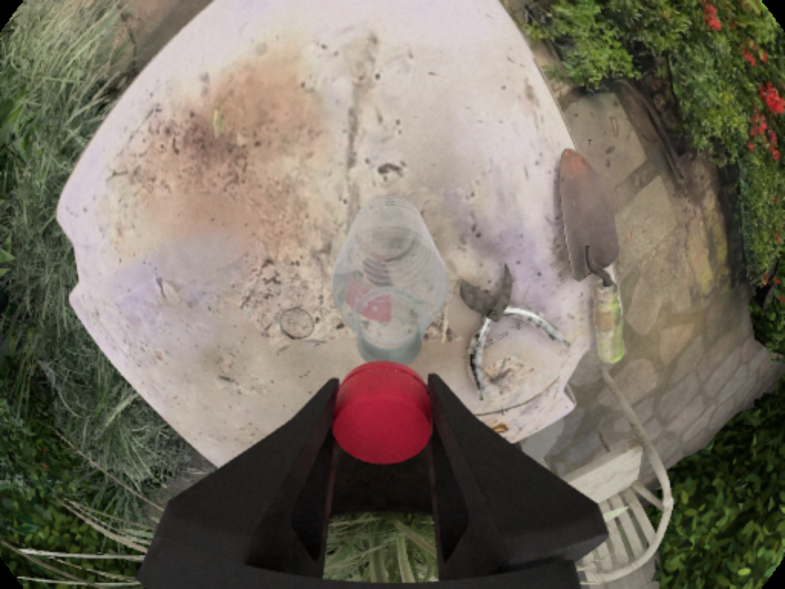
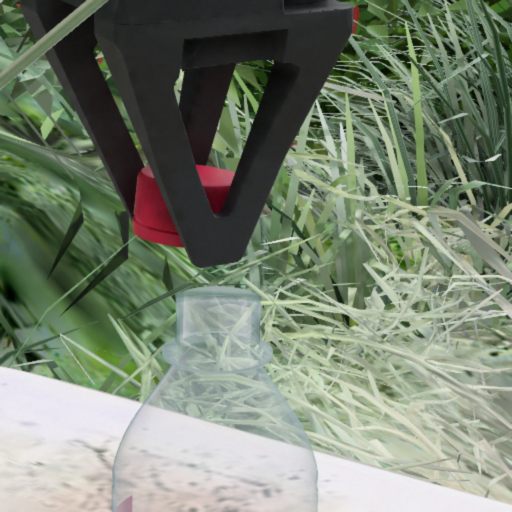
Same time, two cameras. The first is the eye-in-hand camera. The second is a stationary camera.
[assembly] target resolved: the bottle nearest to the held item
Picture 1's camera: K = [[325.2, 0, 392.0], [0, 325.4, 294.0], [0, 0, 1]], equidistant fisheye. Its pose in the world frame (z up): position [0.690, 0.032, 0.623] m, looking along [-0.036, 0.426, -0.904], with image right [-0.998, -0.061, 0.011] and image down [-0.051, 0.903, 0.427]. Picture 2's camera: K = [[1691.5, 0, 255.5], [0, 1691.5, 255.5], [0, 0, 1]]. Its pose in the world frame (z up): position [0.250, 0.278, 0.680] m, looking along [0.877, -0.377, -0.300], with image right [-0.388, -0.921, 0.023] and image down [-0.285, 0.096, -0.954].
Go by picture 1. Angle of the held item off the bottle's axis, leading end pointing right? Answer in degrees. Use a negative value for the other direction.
1
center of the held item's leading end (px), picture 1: (383, 398)
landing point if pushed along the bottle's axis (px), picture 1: (384, 363)
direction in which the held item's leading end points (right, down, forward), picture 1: [0.00, -0.35, 0.94]
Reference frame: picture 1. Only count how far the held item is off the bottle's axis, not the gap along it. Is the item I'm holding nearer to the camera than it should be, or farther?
It's farther than it should be.
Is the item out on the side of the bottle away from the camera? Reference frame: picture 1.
Yes
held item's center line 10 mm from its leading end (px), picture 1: (382, 417)
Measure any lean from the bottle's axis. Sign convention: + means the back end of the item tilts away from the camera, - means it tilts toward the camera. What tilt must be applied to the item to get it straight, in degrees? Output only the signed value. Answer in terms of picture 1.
+5
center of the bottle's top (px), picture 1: (389, 344)
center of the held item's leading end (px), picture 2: (187, 234)
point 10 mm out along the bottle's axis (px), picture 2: (218, 267)
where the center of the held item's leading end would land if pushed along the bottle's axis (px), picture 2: (186, 301)
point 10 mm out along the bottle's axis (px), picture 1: (389, 360)
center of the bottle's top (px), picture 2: (218, 299)
